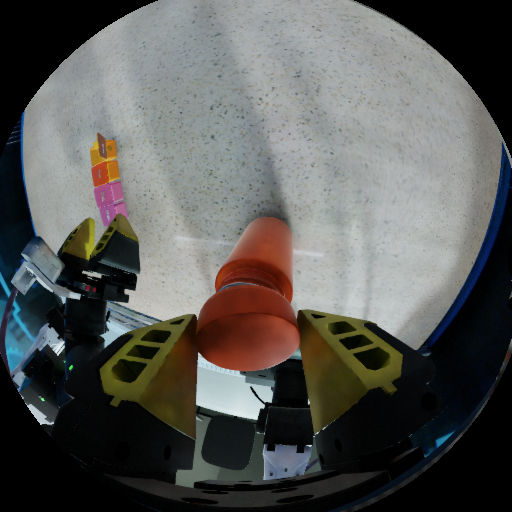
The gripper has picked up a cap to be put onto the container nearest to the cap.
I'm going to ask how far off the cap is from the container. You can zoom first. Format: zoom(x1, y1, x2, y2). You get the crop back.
zoom(160, 220, 310, 370)
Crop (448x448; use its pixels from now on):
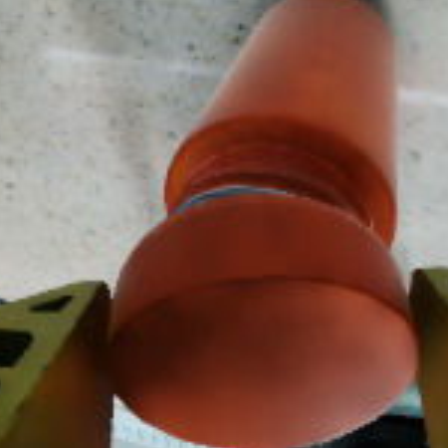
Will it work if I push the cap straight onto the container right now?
No. Tilt the cap's tail end 14.2° to the left and 3.4° further from the camera, pivoting on its leading end. Shift the cap 2.7 mm further from the camera. Then slide it straight on.
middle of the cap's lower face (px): (259, 301)
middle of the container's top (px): (259, 274)
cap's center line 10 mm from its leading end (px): (261, 344)
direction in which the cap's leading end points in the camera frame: [-0.08, -0.48, 0.88]
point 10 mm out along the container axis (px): (248, 312)
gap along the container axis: 8.9 mm
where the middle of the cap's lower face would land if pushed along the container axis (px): (268, 267)
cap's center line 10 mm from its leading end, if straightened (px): (246, 343)
